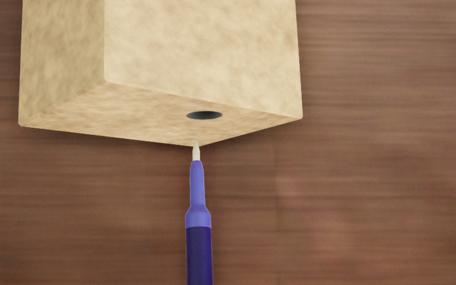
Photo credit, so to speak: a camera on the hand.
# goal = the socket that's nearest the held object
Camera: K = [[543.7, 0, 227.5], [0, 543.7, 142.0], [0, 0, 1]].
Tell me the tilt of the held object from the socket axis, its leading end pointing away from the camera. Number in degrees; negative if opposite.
11

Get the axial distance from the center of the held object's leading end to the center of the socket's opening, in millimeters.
5.0 mm

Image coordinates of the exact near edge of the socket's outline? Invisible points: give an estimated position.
[204, 111]

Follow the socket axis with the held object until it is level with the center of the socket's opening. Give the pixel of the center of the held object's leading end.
[195, 118]

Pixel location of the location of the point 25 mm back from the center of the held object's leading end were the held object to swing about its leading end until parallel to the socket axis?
[198, 255]

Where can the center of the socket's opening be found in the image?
[204, 115]

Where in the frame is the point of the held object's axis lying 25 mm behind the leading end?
[199, 253]

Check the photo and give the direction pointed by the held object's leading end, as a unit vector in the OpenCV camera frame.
[-0.05, -0.93, 0.38]

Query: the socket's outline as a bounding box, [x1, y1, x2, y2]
[188, 111, 220, 119]

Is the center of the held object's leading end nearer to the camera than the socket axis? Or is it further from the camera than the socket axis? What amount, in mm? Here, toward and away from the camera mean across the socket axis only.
Further, 2.7 mm

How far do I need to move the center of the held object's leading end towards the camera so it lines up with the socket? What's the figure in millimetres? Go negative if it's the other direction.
2.7

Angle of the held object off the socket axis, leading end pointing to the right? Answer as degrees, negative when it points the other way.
0

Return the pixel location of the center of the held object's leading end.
[195, 140]
